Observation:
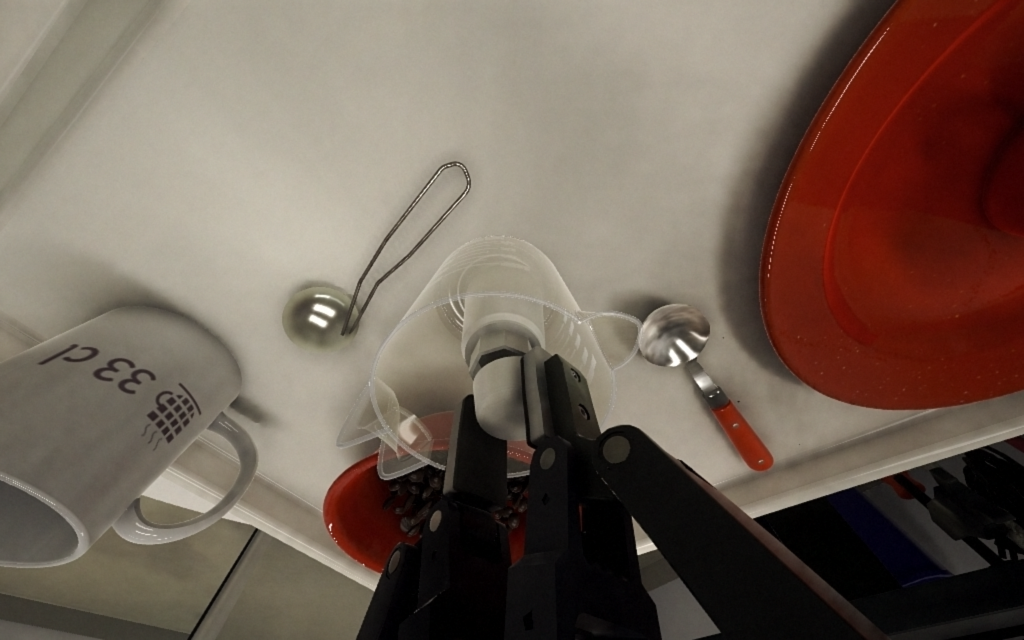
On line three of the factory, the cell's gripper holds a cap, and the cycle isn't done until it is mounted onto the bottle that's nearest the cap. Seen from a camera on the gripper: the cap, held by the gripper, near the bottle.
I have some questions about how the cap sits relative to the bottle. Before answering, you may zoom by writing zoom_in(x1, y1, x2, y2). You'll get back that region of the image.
zoom_in(450, 290, 600, 440)
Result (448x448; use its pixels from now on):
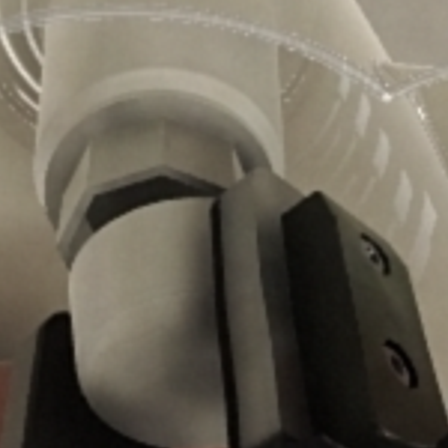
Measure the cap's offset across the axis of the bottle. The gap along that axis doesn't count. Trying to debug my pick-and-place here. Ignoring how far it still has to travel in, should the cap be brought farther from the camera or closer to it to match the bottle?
Closer
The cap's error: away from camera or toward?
Away from the camera.
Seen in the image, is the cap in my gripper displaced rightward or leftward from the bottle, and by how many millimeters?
Rightward, 4 mm
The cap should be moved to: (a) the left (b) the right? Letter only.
a
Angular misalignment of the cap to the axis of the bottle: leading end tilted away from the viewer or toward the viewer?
toward
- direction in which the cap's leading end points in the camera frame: [-0.04, -0.61, 0.79]
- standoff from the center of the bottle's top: 3 mm
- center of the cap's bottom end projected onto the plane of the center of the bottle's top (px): (193, 274)
